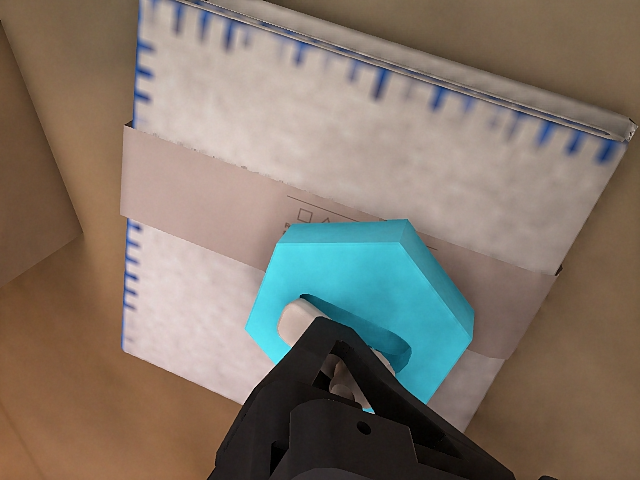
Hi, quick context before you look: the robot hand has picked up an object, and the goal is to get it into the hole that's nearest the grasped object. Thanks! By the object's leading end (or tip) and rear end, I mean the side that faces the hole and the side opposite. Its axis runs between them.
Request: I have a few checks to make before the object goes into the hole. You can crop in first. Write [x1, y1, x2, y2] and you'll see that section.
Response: [200, 220, 460, 480]
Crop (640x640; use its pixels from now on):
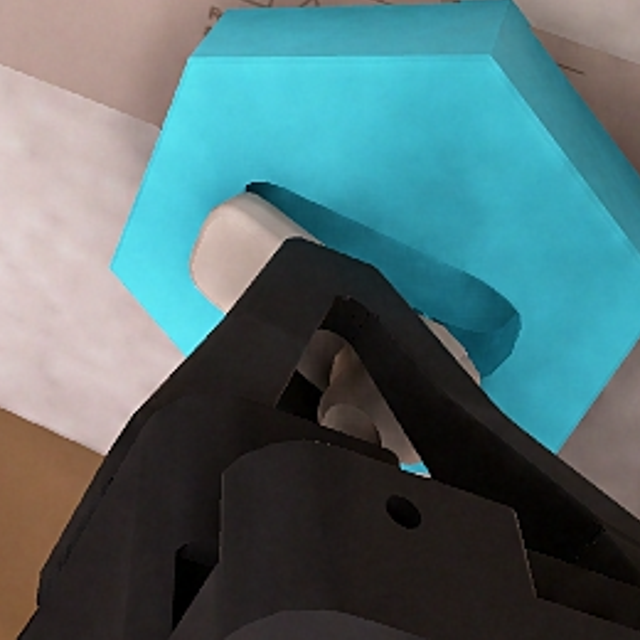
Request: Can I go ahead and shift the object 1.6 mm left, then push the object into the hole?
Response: No. That move goes the wrong way. Swing the object's rear end 19 deg right and 4 deg away from the camera, pivoting on its leading end. Move the object 1.6 mm right. Then push it straight in.
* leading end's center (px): (344, 312)
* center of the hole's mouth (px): (368, 282)
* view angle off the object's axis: 41 deg
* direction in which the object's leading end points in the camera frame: [0.54, -0.24, 0.80]
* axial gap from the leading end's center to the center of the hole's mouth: 8.6 mm
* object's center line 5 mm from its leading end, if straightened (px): (335, 333)
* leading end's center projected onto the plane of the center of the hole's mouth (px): (359, 276)
